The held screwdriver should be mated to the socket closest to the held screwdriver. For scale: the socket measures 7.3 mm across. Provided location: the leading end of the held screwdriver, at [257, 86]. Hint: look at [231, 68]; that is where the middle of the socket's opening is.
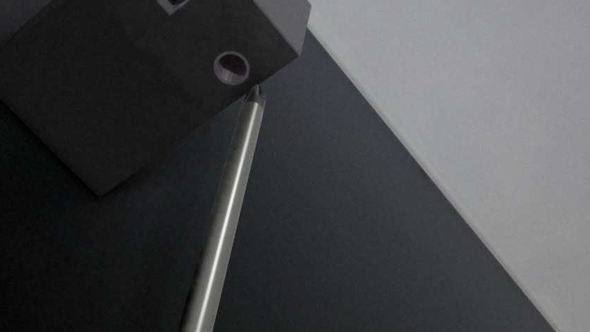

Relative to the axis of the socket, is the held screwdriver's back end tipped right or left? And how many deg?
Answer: 1° right

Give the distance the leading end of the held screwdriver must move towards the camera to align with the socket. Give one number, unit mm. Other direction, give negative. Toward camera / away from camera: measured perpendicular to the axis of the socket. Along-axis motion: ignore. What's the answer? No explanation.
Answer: 1.6

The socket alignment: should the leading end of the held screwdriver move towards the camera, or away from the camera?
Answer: towards

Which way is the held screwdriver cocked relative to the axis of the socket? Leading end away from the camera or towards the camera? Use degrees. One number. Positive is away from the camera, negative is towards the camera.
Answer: -1
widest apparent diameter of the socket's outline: 30 px
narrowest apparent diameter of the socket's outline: 27 px
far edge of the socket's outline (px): [227, 81]
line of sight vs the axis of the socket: 26°
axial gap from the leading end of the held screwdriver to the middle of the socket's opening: 1.5 mm
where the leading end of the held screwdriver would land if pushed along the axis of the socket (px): [258, 83]
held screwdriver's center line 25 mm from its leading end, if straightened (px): [243, 135]
